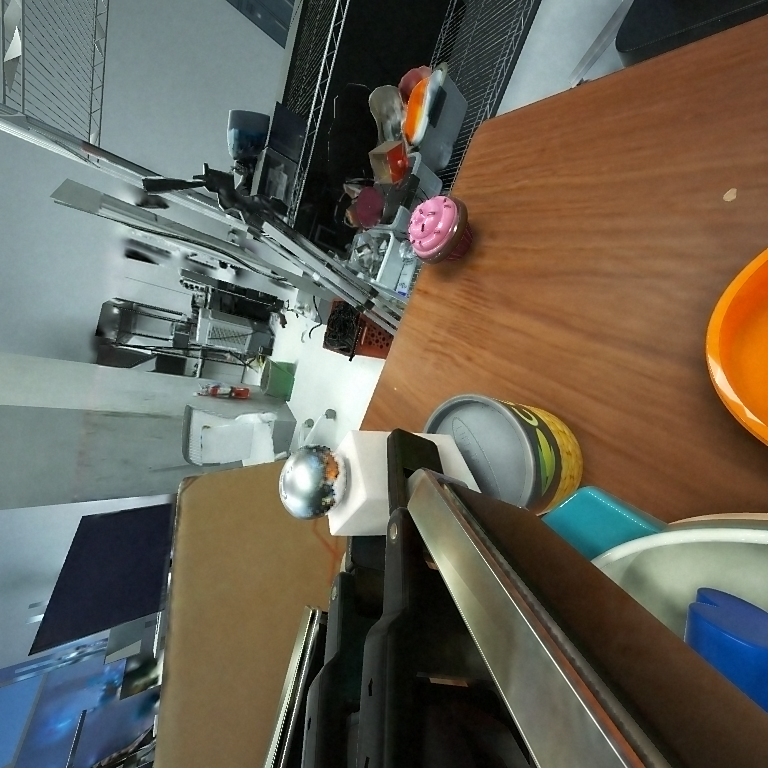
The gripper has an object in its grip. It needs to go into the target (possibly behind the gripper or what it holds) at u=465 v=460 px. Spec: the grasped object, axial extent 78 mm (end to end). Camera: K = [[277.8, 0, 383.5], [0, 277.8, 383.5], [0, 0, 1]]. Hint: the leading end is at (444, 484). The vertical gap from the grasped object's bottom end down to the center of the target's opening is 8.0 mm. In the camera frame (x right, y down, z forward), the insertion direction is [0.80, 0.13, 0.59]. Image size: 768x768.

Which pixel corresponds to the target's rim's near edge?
(523, 452)

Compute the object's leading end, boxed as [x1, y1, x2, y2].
[413, 433, 487, 537]

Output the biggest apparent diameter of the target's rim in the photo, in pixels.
127 px

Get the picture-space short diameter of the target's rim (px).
100 px

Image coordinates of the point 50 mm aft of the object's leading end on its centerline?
(354, 481)

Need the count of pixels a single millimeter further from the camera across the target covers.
1.7

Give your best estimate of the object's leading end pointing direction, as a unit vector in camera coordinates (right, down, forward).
[0.83, 0.21, 0.52]

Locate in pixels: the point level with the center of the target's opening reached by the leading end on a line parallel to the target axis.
(455, 483)

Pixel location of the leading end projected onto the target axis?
(454, 460)

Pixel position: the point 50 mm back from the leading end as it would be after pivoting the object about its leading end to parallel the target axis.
(357, 495)

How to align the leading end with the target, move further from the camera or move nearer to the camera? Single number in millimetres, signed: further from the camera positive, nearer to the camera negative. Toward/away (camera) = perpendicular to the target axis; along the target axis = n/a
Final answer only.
-8.4

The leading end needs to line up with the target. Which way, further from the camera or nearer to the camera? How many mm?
Nearer, 8.4 mm

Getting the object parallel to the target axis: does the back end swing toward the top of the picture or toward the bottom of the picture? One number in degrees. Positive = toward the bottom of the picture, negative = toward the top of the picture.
6

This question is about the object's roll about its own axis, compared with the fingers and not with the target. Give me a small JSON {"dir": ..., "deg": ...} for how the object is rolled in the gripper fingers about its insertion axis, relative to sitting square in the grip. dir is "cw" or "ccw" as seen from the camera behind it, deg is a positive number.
{"dir": "cw", "deg": 3}

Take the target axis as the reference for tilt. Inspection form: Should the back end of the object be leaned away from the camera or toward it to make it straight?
The back end should be leaned 3° toward the camera.

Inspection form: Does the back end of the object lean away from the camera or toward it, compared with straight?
The back end leans 3° away from the camera.
